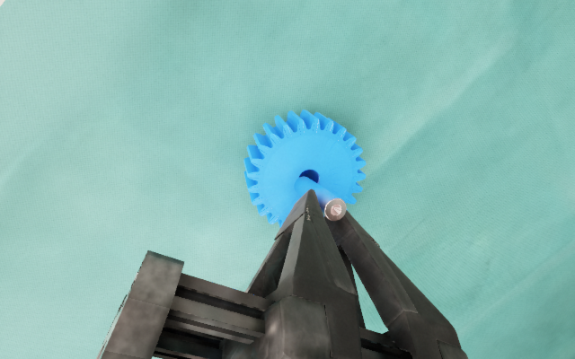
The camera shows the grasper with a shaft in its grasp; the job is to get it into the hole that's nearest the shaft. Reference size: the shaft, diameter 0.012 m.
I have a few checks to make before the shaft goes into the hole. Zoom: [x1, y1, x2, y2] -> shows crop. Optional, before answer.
[250, 160, 350, 260]
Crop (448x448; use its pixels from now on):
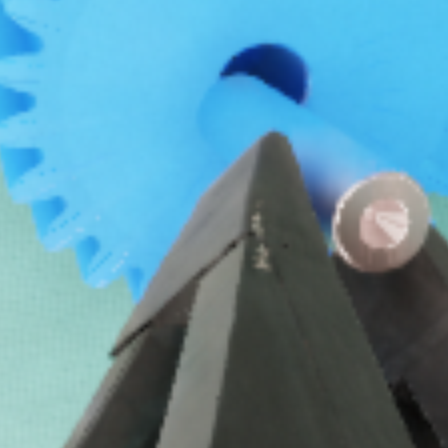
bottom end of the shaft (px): (235, 114)
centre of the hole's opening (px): (263, 89)
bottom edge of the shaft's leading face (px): (237, 154)
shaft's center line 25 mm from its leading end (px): (300, 161)
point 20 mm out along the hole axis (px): (303, 145)
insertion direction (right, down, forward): [-0.21, -0.38, 0.90]
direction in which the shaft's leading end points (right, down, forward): [-0.28, -0.23, 0.93]
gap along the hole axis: 6.2 mm
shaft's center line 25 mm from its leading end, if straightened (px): (284, 191)
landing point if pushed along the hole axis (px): (225, 97)

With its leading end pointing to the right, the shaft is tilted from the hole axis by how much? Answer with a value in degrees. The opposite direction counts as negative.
-5

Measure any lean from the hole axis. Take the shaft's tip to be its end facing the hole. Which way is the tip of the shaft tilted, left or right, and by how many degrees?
Left, 5 degrees

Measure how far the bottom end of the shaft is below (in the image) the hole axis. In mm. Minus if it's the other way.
0.9

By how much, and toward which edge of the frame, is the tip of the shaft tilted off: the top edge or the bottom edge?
9° toward the bottom edge

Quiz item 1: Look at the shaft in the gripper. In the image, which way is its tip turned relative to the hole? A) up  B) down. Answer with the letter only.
B
